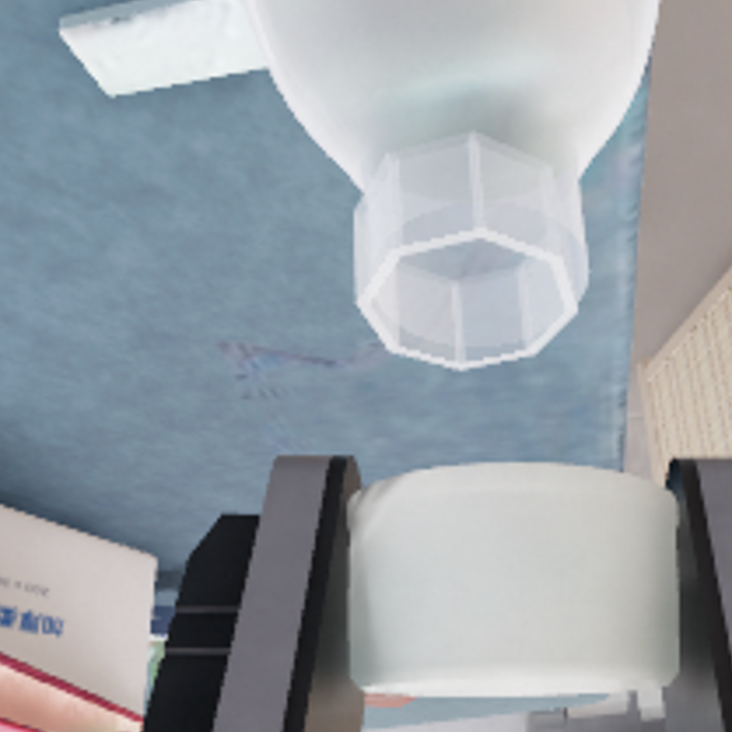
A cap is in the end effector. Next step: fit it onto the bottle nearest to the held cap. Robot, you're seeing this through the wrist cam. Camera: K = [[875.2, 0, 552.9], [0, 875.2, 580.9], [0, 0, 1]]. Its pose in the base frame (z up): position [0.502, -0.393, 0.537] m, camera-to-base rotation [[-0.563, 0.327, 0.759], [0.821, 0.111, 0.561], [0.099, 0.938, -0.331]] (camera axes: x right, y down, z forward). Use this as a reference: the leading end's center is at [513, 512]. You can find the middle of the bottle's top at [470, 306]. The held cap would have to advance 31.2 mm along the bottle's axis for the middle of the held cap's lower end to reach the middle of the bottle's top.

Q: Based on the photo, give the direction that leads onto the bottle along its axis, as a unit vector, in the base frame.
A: [0.00, 0.00, -1.00]
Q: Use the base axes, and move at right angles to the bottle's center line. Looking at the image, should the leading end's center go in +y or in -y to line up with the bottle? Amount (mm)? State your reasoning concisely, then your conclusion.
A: Move right ≈ -2.7 mm, along [-0.55, 0.84, 0.00]
Move away from the camera ≈ 9.1 mm, along [0.84, 0.55, 0.00]
y: -2.7 × 0.84 + 9.1 × 0.55 = 2.7 mm
Answer: 2.7 mm +y
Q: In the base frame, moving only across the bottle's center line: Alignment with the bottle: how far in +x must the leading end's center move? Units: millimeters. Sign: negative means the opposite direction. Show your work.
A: Move right ≈ -2.7 mm, along [-0.55, 0.84, 0.00]
Move away from the camera ≈ 9.1 mm, along [0.84, 0.55, 0.00]
x: -2.7 × -0.55 + 9.1 × 0.84 = 9.1 mm
Answer: 9.1
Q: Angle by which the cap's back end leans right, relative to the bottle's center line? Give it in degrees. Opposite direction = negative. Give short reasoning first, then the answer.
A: Leading end at [513, 512]
10 mm back along its center line: [515, 614]
If it were straight, that would be at [522, 610]
The difference has a component of 8.0 px left
At about 10.59 px/mm, that's 8.0 / 10.59 = 0.8 mm
Its back end leans asin(0.8 / 10) = 5° that way, so its leading end points right
Answer: -5
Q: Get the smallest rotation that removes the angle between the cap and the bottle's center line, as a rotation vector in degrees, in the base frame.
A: [2, -10, 0]
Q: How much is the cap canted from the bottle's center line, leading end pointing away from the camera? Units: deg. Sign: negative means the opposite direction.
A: -9
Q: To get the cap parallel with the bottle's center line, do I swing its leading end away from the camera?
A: Yes
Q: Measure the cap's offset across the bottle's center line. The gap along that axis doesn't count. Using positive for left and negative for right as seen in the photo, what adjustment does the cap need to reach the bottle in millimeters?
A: +2.7 mm
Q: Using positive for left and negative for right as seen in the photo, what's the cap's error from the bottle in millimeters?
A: -2.7 mm
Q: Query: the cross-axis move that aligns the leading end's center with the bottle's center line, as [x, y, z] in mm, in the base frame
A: [9.1, 2.7, 0.0]
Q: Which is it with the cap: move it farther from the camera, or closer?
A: Move it farther from the camera, 9.1 mm.
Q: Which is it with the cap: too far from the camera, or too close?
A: Too close to the camera, 9.1 mm.
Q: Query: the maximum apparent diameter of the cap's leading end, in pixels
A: 329
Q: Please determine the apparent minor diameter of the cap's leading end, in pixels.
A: 85
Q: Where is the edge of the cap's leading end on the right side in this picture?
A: [675, 511]
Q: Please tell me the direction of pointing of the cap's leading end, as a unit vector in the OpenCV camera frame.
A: [-0.02, -0.98, 0.18]
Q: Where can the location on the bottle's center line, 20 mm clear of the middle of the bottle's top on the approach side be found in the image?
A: [482, 456]
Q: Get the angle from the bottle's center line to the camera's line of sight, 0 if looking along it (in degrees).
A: 53
